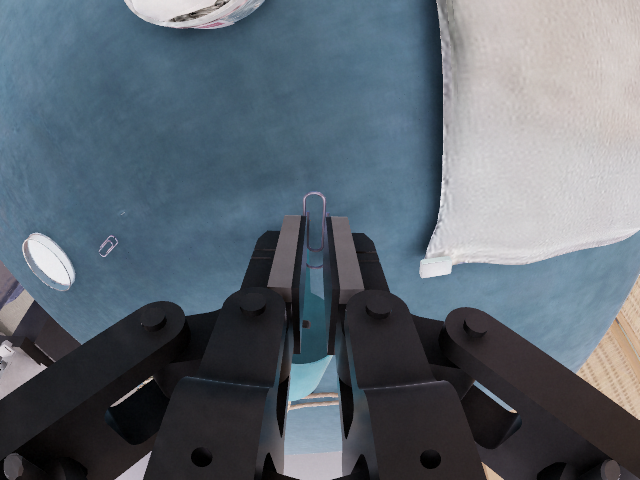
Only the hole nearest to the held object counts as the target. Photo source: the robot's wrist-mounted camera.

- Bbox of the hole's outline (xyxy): [280, 317, 309, 328]
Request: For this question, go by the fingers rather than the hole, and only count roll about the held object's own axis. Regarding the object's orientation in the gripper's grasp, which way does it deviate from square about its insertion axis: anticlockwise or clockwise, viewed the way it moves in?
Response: Clockwise
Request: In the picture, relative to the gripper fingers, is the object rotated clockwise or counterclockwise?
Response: It's rotated clockwise.
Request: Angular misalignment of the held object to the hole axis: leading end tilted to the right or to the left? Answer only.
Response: Right
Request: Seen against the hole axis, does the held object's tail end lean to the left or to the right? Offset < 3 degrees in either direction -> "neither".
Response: Left
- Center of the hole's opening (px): (295, 322)
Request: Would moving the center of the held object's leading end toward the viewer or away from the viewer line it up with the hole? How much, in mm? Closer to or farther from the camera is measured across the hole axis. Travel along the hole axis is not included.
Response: 6 mm toward
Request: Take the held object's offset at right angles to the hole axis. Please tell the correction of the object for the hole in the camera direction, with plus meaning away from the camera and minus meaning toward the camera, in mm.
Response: -6 mm
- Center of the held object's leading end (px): (314, 269)
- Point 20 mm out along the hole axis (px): (304, 288)
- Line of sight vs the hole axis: 37 degrees
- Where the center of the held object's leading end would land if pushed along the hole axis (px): (302, 313)
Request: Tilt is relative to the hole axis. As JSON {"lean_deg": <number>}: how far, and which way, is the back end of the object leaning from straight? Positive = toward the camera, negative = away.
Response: {"lean_deg": -5}
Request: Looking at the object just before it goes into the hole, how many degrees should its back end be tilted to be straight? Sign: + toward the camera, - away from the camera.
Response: +5°
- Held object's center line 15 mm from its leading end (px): (315, 231)
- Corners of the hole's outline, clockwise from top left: (281, 317), (309, 320), (309, 328), (280, 324)
